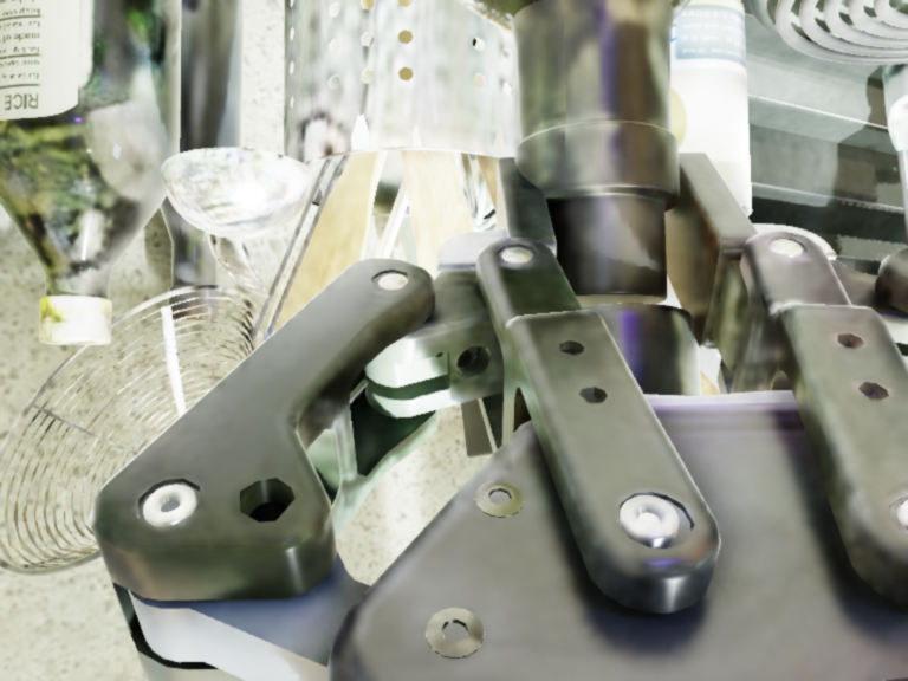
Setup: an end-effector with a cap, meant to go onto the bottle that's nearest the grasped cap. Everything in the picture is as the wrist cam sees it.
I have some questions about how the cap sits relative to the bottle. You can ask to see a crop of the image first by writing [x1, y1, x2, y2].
[490, 170, 760, 440]
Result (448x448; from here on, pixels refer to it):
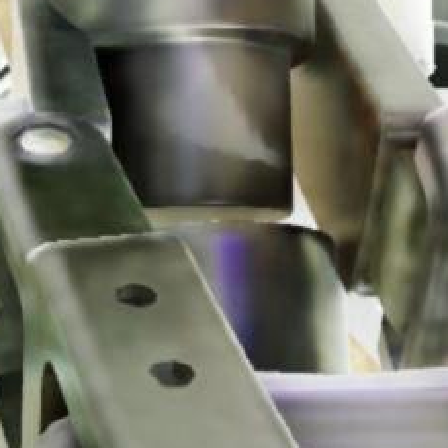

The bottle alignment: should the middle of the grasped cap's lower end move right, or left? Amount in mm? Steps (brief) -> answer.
Leading end at [200, 251], bottle at [181, 220]
Gap along the axis ≈ 3.5 mm
Pushed straight on, it lands at [199, 219]
Its miss has a component of 18.2 px right
Scale that way ≈ 9.08 px/mm
Offset = 18.2 / 9.08 = 2.0 mm
Final answer: Left, 2.0 mm

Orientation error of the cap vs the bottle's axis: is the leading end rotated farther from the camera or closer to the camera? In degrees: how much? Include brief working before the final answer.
If it were straight, the cap would be seen about 84° from end-on
It's seen about 78° from end-on
Its rear end leans 84 - 78 = 6° closer to the camera, so its leading end points farther from the camera
Final answer: Farther, 6°

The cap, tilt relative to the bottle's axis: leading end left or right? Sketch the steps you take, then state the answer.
Leading end at [200, 251]
10 mm back along its center line: [206, 340]
If it were straight, that would be at [203, 341]
The difference has a component of 2.8 px right
At about 9.2 px/mm, that's 2.8 / 9.2 = 0.3 mm
Its rear end leans asin(0.3 / 10) = 2° that way, so its leading end points left
Final answer: Left

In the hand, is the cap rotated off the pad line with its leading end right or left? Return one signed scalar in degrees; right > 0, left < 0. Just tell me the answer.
0
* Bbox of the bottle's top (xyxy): [72, 205, 293, 233]
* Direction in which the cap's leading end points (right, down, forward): [-0.02, -0.98, 0.20]
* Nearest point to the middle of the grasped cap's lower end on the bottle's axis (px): [182, 251]
